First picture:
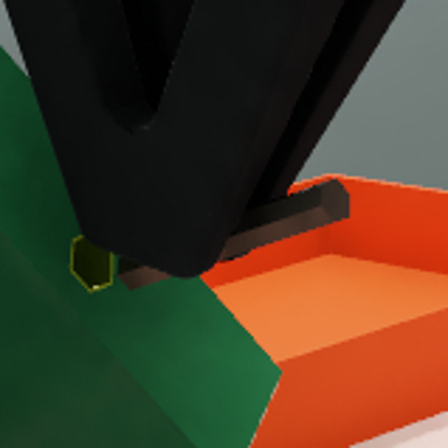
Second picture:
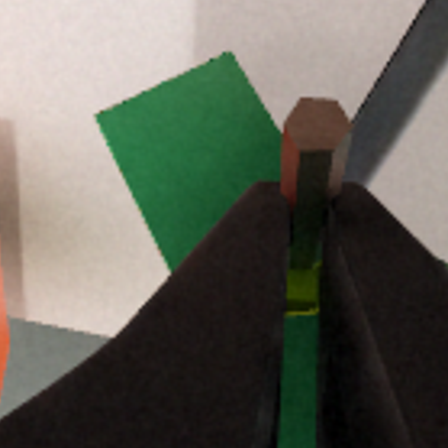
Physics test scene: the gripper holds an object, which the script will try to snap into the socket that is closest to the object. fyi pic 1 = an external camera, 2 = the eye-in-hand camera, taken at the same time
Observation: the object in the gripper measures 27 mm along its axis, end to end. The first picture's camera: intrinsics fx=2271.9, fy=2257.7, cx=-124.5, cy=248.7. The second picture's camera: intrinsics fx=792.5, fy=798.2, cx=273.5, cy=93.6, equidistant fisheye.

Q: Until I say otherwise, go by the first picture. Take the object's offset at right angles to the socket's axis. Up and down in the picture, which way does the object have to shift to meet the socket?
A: Up

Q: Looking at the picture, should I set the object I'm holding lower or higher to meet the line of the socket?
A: higher

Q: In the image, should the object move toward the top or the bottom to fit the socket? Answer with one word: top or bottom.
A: top

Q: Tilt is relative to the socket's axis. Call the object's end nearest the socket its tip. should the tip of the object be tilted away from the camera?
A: no

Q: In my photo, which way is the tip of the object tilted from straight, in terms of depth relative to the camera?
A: Away from the camera

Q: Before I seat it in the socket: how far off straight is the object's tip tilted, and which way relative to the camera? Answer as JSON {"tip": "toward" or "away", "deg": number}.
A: {"tip": "away", "deg": 2}
